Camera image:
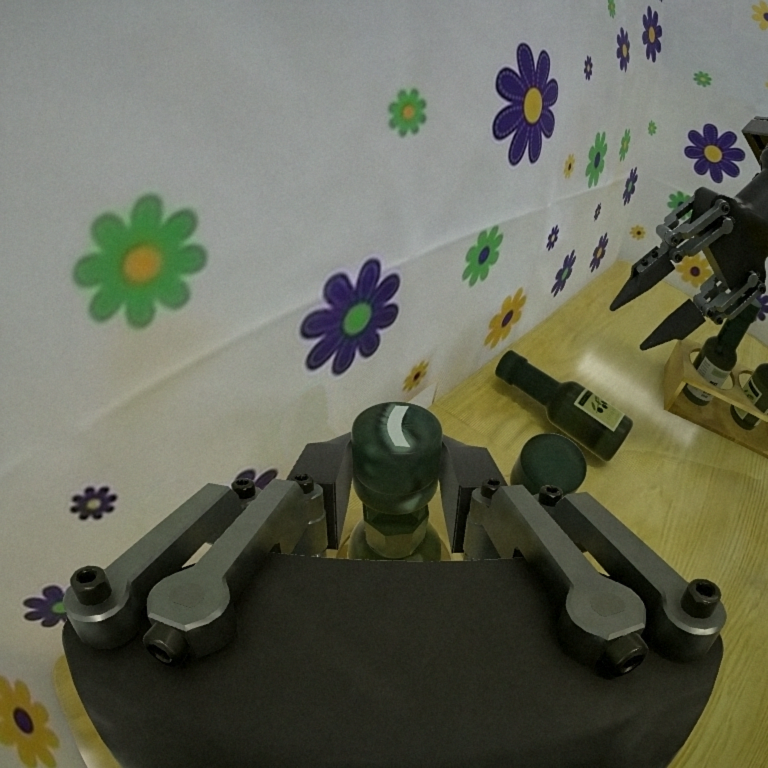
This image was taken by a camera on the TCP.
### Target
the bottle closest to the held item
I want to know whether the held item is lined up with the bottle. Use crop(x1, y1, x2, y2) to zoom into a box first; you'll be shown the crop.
crop(310, 400, 500, 590)
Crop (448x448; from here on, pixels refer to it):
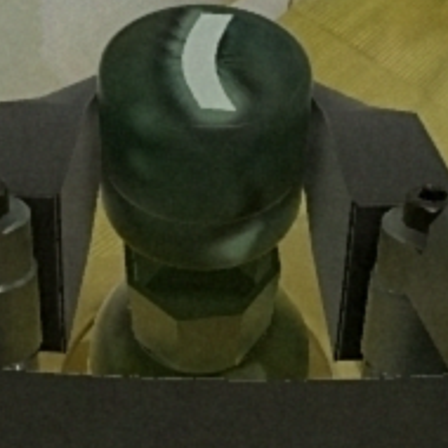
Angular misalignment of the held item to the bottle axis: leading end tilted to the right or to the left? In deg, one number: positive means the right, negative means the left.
-1
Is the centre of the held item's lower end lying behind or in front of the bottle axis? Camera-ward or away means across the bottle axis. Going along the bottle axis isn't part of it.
Behind
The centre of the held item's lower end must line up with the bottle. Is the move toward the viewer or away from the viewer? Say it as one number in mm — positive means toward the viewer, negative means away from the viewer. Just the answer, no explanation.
6
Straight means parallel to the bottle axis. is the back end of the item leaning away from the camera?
yes
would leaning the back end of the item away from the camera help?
no
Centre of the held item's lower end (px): (200, 200)
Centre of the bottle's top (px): (200, 247)
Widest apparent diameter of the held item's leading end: 194 px
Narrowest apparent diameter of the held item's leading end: 138 px
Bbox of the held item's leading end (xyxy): [103, 136, 298, 274]
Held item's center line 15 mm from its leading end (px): (203, 131)
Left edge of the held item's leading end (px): (103, 197)
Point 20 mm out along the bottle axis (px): (201, 186)
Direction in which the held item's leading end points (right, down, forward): [-0.01, 0.86, 0.51]
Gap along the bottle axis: 4 mm
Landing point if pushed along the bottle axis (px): (200, 213)
